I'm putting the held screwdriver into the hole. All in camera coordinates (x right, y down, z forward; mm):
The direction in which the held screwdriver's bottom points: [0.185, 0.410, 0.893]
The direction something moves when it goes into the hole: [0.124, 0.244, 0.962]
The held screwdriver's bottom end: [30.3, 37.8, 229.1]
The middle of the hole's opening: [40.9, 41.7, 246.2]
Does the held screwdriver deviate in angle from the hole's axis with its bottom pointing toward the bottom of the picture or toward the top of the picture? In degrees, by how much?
down, 10.2°
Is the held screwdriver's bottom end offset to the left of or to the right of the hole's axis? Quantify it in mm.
left, 8.3 mm
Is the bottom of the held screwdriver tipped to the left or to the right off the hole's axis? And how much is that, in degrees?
right, 3.7°
